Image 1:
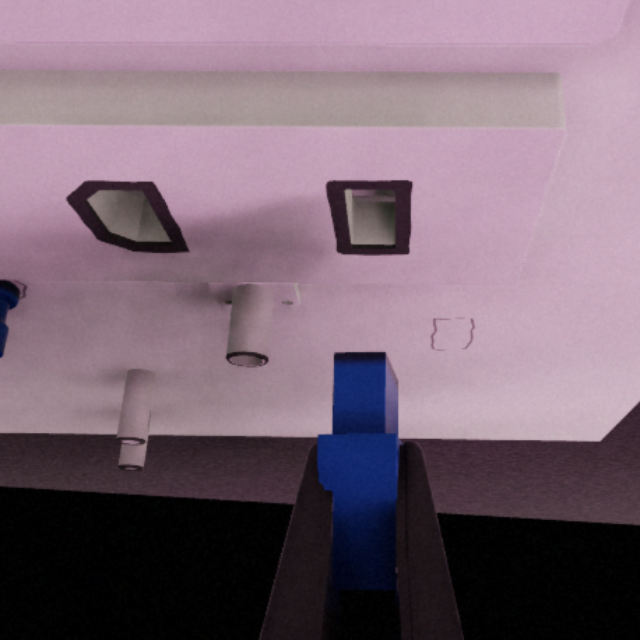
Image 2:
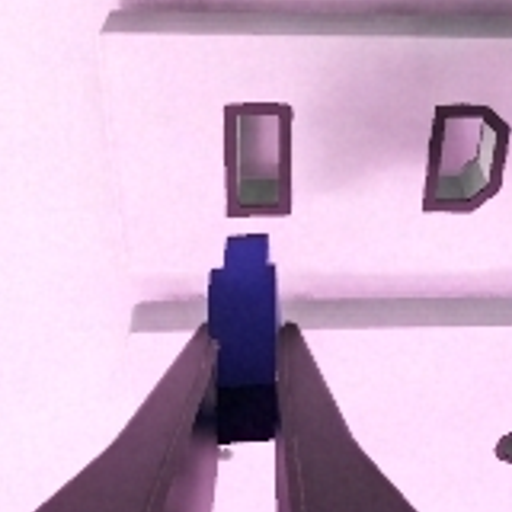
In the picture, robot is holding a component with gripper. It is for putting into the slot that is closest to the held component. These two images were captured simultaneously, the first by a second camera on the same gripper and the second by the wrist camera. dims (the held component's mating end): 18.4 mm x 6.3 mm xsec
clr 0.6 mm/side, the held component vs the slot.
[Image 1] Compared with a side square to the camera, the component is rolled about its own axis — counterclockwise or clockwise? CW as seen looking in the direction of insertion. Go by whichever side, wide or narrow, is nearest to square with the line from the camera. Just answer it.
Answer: Counterclockwise
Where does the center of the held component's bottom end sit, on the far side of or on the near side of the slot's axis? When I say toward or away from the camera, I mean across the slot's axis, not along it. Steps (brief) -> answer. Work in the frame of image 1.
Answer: Image 1: leading end at (368, 367), slot at (371, 221)
Image 2: leading end at (252, 284), slot at (258, 162)
Let g be the gap along the axis, d the offset away from image 1's camera, and s the offset to the right in image 1
s ≈ 0.2 mm
In image 1 it looks 19.3 mm out along the axis: 0.89 g + 0.46 d = 19.3
In image 2 it looks 18.7 mm out along the axis: 0.56 g - 0.83 d - 0.01 s = 18.7
Solving: g = 24.7 mm, d = -5.9 mm
Final answer: Near side
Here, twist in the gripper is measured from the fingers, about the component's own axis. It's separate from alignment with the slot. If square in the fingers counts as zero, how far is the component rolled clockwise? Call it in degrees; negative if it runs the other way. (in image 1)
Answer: -5
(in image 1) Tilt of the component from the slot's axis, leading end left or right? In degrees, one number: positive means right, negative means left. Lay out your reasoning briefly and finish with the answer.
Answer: Leading end at (368, 367)
20 mm back along its center line: (366, 529)
If it were straight, that would be at (364, 527)
The difference has a component of 2.5 px right
At about 8.21 px/mm, that's 2.5 / 8.21 = 0.3 mm
Its tail end leans asin(0.3 / 20) = 1° that way, so its leading end points left
Final answer: -1
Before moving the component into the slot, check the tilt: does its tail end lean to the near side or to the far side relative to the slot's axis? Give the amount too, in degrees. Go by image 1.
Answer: Far side, 5 degrees
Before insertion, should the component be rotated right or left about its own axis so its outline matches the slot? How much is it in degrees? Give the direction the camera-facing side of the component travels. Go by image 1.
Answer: Right, 5 degrees
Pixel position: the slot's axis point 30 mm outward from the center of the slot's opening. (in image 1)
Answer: (365, 418)
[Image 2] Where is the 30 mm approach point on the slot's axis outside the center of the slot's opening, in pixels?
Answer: (254, 277)
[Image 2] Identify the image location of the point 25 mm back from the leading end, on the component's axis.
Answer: (245, 404)
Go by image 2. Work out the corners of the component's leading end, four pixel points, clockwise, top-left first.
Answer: (226, 235), (268, 232), (277, 329), (238, 332)
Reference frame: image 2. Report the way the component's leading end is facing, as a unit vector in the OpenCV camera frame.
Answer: [-0.06, -0.45, 0.89]
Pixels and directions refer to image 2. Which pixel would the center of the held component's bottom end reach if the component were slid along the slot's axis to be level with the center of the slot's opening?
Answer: (256, 189)
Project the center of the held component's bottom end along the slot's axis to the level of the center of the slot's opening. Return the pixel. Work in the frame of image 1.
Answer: (373, 202)
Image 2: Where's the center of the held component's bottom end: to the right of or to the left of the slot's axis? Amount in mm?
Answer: Left, 0.2 mm
